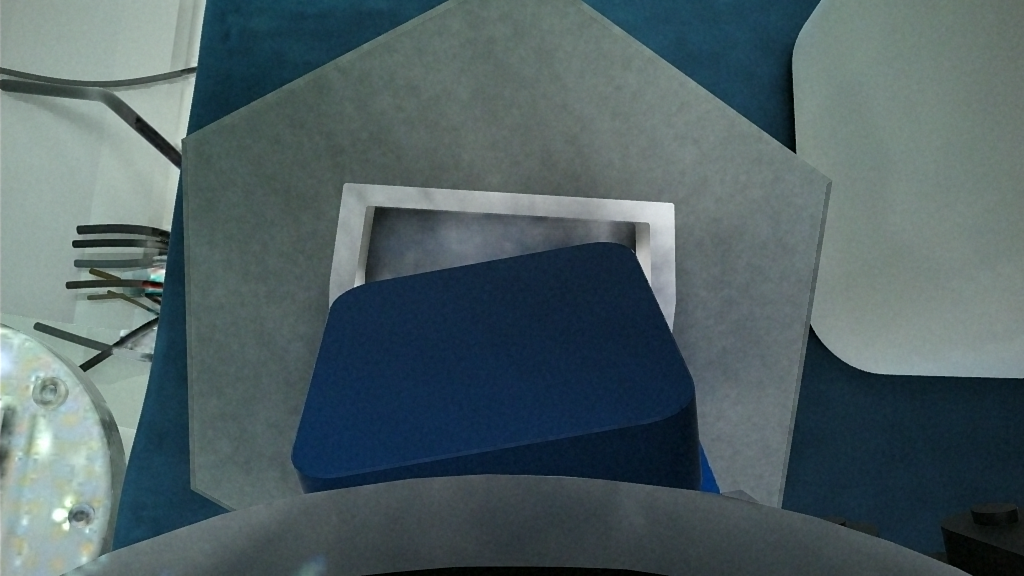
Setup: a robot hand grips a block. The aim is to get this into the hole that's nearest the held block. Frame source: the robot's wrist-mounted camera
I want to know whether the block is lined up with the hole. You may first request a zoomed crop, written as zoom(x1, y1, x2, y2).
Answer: zoom(290, 76, 790, 576)
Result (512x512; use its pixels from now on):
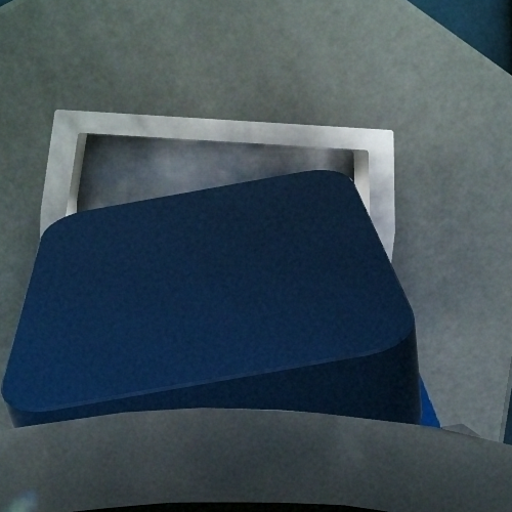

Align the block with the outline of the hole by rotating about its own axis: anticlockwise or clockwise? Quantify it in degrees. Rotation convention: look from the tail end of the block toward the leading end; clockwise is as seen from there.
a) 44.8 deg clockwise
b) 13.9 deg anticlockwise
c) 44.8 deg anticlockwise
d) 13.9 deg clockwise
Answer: d

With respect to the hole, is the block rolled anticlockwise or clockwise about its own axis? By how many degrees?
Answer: 13.9 deg anticlockwise

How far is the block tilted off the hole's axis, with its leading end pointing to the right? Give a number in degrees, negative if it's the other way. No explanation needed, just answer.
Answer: -1.1

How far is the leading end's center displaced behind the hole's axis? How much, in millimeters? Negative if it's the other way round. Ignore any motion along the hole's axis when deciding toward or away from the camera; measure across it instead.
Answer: +4.6

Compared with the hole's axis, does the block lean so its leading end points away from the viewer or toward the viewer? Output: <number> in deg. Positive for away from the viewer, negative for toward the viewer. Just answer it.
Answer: -13.0

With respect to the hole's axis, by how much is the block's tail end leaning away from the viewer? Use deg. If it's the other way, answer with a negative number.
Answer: +13.0
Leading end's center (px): [219, 306]
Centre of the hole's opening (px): [215, 271]
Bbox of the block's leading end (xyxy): [61, 167, 378, 426]
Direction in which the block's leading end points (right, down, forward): [-0.06, -0.45, 0.89]
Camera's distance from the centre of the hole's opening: 19.6 cm
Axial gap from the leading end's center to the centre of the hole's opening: 10.3 mm
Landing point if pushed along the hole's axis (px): [218, 290]
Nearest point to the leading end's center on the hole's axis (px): [216, 285]
